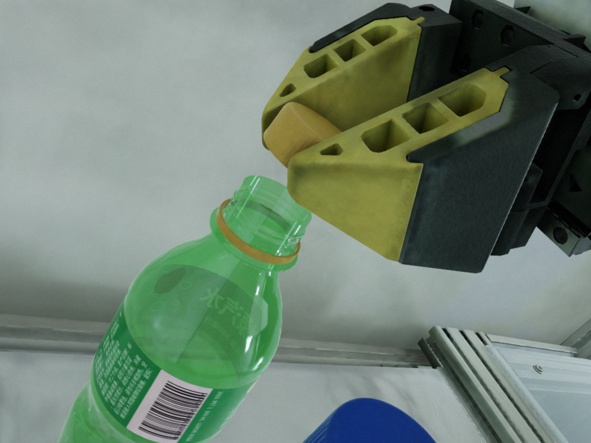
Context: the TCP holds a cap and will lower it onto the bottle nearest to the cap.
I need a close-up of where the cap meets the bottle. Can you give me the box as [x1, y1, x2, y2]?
[230, 120, 390, 280]
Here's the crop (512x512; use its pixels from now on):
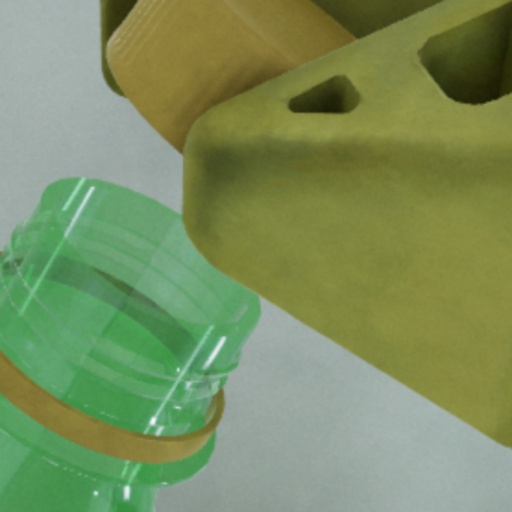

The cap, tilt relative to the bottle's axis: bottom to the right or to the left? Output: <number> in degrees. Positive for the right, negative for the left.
-6

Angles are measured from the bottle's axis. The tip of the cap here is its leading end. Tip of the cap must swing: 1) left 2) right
2

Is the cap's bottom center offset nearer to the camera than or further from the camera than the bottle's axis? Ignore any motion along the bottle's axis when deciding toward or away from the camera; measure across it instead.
further

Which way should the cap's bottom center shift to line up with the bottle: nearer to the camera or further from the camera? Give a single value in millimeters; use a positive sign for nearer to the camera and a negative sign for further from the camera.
8

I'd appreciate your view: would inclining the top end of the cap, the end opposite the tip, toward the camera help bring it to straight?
Yes

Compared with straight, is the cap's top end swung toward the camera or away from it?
The top end is swung away from the camera.
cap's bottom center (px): [229, 131]
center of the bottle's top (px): [153, 253]
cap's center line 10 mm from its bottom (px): [289, 54]
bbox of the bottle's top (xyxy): [41, 177, 260, 335]
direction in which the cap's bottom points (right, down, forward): [-0.58, 0.71, 0.40]

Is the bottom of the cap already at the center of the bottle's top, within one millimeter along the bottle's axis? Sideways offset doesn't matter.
no
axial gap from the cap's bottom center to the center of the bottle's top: 12 mm
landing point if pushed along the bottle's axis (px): [171, 226]
